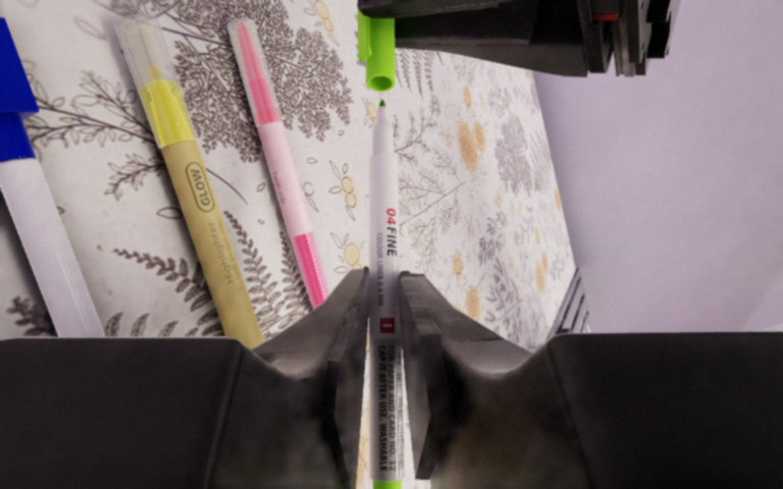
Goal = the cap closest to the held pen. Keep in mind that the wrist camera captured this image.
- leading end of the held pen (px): (382, 100)

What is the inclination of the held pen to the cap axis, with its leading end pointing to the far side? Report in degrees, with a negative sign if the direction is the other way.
-0.5
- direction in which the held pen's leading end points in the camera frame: [-0.02, -0.97, 0.26]
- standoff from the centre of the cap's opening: 9.4 mm
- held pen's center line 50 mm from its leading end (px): (383, 231)

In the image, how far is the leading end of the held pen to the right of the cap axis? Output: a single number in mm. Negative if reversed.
+0.6

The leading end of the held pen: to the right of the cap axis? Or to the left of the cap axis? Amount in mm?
right, 0.6 mm
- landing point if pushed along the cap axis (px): (382, 77)

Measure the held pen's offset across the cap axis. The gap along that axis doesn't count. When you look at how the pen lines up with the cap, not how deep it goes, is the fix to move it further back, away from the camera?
Yes
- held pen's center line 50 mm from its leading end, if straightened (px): (383, 231)
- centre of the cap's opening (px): (380, 83)
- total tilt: 0.5 degrees
